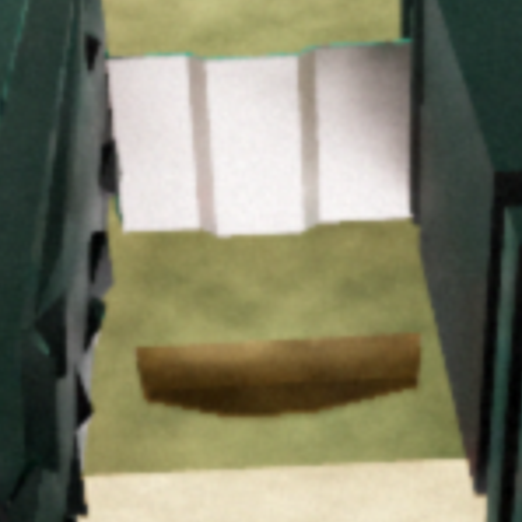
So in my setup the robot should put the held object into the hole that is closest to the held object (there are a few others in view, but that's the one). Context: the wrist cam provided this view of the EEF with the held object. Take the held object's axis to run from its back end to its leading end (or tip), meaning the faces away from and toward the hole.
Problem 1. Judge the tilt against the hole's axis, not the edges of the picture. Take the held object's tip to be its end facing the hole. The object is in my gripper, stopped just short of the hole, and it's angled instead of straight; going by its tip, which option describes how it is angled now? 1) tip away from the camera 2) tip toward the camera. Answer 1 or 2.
2
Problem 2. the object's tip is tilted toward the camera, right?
yes
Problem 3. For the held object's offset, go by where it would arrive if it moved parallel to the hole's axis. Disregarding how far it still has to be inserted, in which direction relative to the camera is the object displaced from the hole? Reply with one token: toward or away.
toward
